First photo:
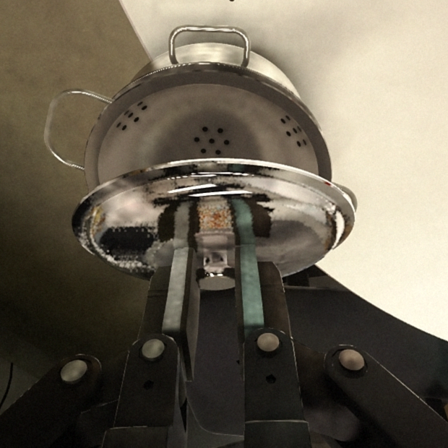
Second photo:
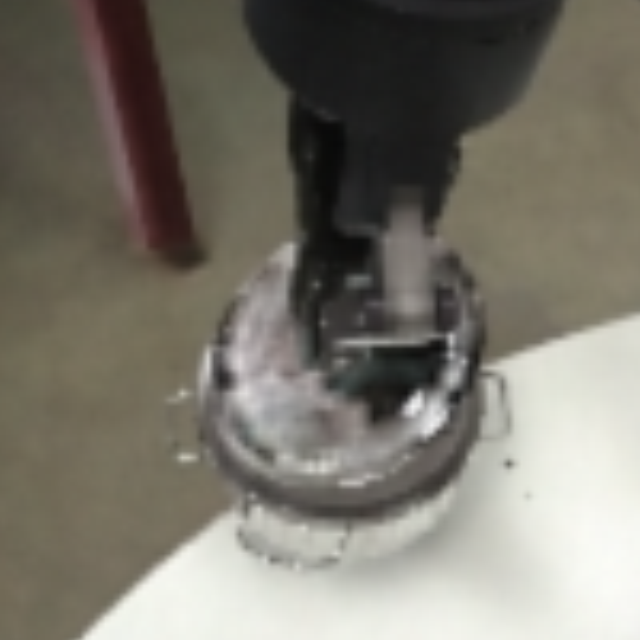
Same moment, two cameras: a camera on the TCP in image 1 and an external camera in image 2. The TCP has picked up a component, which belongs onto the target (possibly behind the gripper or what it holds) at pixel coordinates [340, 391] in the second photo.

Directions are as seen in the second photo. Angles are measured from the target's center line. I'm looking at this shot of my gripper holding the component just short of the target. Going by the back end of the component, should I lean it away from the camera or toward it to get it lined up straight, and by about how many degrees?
Away from the camera, 4.4°
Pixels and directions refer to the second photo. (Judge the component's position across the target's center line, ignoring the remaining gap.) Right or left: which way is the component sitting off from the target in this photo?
right
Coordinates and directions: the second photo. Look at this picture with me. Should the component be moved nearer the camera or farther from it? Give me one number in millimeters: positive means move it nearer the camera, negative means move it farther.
-4.0 mm
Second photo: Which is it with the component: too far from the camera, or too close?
Too close to the camera, 4.0 mm.
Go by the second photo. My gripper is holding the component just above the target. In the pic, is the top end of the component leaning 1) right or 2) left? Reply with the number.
2
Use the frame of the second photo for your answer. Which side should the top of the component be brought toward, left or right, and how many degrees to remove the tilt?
Right, 20.8°
